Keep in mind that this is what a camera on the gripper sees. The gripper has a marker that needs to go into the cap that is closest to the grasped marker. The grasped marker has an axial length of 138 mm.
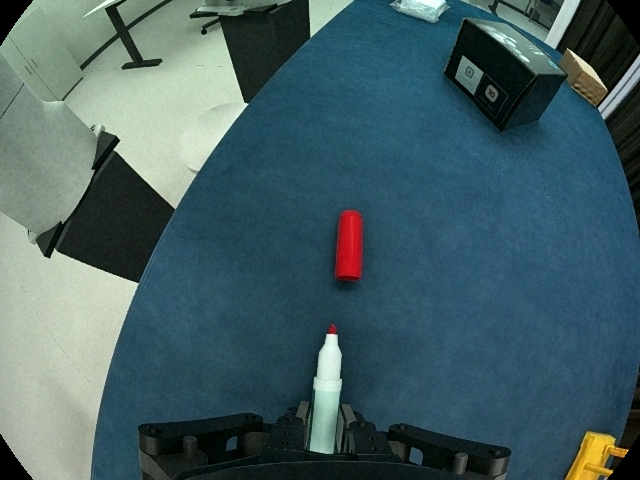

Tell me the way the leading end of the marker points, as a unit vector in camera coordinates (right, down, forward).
[0.09, -0.93, 0.37]
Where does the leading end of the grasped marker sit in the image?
[332, 324]
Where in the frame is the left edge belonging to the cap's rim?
[336, 277]
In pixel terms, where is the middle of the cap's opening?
[347, 278]
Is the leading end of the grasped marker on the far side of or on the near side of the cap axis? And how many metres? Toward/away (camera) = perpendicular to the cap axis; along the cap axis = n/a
Can't tell exactly from this view: somewhere between 0.0070 m to the near side and 0.0070 m to the far side. I'd look again from closer, or from another side.
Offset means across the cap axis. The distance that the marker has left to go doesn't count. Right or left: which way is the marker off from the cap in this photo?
It's off to the left.
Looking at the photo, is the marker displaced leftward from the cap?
Yes
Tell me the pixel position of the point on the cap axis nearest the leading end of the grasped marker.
[344, 324]
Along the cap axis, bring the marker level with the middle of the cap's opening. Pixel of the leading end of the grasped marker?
[336, 276]
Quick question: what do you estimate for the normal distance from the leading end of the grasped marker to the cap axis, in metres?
0.0078 m
